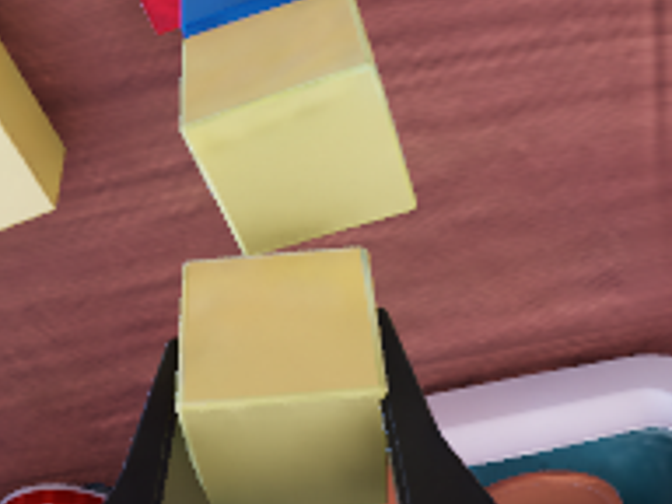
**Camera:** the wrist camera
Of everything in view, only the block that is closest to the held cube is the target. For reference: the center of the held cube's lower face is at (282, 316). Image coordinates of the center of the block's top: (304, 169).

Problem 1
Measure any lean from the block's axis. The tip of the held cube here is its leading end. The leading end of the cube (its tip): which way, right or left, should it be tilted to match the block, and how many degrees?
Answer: Left, 2°
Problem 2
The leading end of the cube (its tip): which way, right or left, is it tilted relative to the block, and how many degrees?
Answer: Right, 2°
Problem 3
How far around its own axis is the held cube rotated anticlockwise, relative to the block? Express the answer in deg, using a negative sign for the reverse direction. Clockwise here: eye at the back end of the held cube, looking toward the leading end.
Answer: -14
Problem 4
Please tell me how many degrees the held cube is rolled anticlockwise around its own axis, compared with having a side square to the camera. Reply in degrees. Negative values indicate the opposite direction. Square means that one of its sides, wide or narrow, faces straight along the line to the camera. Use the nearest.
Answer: 3
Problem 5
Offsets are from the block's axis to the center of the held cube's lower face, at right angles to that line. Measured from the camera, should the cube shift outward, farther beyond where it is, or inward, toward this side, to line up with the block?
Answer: Inward
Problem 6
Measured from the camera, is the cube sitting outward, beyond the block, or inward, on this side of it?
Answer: Outward
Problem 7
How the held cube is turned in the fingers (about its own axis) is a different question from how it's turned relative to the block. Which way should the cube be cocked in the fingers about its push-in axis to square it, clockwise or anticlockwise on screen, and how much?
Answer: anticlockwise, 6°
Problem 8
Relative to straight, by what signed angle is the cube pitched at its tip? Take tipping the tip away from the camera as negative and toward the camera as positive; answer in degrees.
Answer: +2°
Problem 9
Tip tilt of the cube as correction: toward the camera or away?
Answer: As correction, the tip should be tilted 2° away from the camera.
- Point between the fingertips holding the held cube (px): (289, 349)
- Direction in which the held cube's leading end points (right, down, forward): [-0.03, -0.76, 0.65]
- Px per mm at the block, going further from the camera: 5.2
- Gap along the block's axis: 9 mm
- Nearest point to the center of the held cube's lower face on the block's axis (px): (309, 202)
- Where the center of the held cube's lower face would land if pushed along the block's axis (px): (279, 282)
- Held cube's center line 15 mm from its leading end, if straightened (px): (289, 384)
